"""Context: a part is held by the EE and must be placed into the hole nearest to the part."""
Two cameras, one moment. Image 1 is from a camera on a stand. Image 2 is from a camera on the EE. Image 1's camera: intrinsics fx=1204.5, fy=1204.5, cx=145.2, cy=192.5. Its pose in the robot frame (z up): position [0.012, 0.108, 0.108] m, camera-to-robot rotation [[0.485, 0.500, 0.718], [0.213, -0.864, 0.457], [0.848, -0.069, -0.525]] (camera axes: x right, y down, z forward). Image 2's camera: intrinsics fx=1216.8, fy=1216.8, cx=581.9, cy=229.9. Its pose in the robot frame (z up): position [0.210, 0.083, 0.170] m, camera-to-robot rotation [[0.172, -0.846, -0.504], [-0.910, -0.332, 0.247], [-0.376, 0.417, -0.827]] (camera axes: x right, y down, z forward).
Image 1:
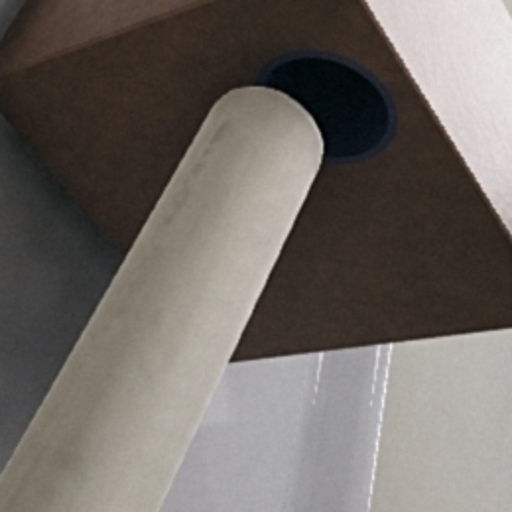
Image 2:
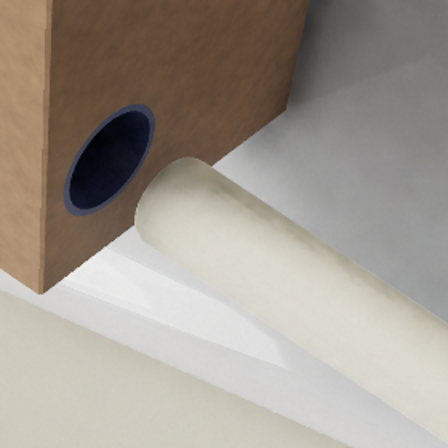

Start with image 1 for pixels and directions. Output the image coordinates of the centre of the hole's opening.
(324, 109)
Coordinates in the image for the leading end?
(272, 124)
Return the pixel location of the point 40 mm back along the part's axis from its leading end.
(135, 388)
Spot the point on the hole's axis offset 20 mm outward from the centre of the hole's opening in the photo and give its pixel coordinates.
(281, 230)
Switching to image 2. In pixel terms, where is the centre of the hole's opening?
(110, 160)
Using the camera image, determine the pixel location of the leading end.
(158, 191)
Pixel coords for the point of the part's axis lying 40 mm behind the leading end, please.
(391, 345)
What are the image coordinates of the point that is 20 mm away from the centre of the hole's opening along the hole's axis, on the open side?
(226, 237)
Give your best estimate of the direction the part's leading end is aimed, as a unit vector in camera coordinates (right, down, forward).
[-0.84, -0.55, 0.04]
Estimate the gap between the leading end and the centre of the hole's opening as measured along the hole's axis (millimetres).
6.0 mm
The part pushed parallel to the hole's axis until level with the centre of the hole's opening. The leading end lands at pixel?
(125, 169)
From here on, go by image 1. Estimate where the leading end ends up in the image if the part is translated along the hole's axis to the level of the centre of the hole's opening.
(284, 91)
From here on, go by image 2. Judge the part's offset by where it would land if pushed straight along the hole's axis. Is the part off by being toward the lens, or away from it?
Away from the lens, 5.2 mm.
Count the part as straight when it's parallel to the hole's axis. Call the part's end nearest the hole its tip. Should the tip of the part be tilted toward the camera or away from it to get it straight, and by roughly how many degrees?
Away from the camera, 5°
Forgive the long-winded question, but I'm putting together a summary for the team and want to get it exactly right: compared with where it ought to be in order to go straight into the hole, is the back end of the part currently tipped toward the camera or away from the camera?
Away
